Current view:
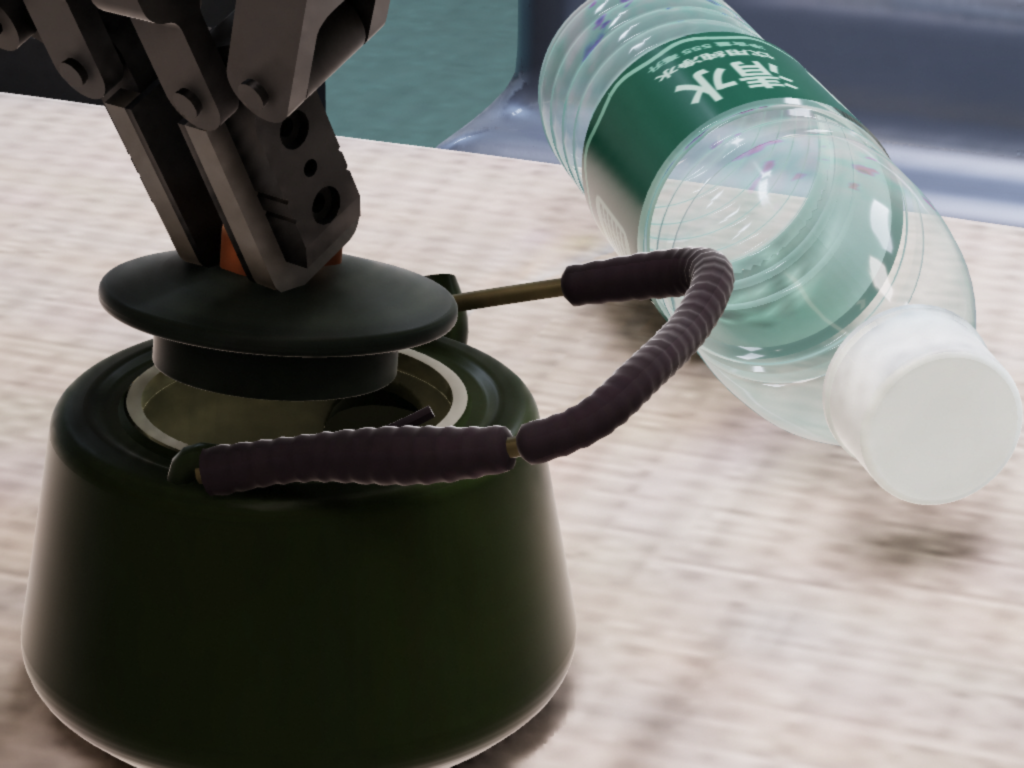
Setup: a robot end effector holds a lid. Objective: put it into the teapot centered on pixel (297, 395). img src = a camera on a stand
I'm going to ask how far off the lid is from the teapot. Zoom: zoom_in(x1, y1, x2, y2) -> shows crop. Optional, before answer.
zoom_in(0, 70, 570, 640)
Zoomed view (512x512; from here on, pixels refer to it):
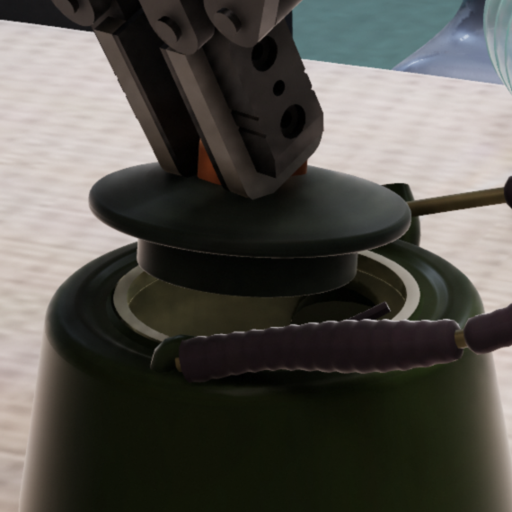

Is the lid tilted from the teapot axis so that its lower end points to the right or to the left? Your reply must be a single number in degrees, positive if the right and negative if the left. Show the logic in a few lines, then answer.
Lower end at (247,265)
10 mm back along its center line: (250,215)
If it were straight, that would be at (246,217)
The difference has a component of 3.9 px to the right
At about 5.27 px/mm, that's 3.9 / 5.27 = 0.7 mm
Its upper end leans asin(0.7 / 10) = 4° that way, so its lower end points to the left
Answer: -4

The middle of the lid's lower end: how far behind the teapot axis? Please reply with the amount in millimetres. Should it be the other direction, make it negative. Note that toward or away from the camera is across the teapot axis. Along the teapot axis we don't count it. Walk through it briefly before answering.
Lower end at (247,265), teapot at (267,292)
Gap along the axis ≈ 6.3 mm
Pushed straight in, it lands at (247,296)
Its miss has a component of 3.4 px toward the viewer
Scale that way ≈ 2.03 px/mm
Offset = 3.4 / 2.03 = 1.7 mm
Answer: -1.7

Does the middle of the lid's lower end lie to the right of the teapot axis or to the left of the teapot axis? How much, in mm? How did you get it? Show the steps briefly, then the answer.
Lower end at (247,265), teapot at (267,292)
Gap along the axis ≈ 6.3 mm
Pushed straight in, it lands at (247,296)
Its miss has a component of 19.8 px to the left
Scale that way ≈ 5.2 px/mm
Offset = 19.8 / 5.2 = 3.8 mm
Answer: 3.8 mm left

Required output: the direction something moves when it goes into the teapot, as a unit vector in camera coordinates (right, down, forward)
[-0.01, 0.92, 0.39]

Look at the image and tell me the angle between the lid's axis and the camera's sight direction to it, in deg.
74

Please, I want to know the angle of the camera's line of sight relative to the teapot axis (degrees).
67

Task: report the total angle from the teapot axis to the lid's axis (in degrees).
8
